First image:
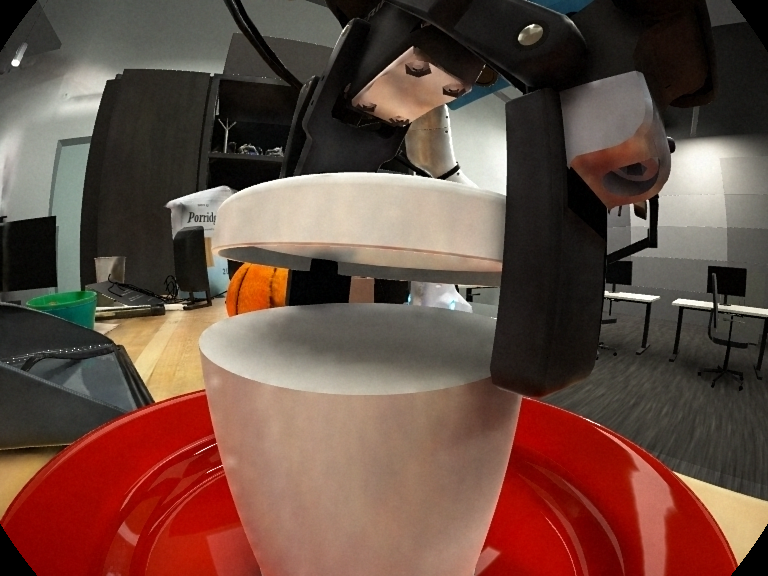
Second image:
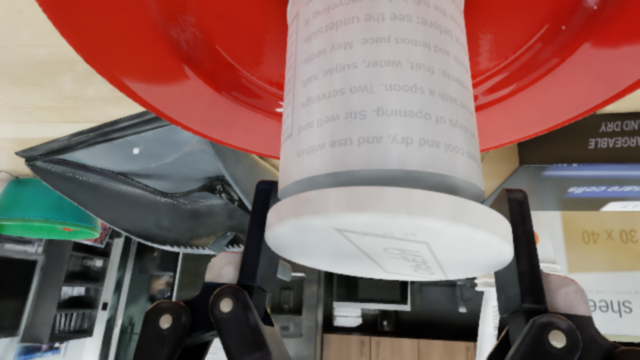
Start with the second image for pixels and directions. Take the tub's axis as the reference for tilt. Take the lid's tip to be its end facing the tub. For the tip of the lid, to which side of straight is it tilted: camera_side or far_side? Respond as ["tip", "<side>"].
["tip", "far_side"]
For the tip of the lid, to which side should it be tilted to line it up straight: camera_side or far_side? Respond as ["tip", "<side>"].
["tip", "camera_side"]
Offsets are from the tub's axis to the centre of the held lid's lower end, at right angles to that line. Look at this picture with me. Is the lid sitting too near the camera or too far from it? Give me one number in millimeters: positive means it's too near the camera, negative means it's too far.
+6.0 mm
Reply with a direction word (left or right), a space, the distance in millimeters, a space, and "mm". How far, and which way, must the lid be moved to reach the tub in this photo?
left 1.7 mm
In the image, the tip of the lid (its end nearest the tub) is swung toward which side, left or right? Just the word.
right
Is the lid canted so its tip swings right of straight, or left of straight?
Right
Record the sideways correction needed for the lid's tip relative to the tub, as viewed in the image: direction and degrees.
Left, 3°
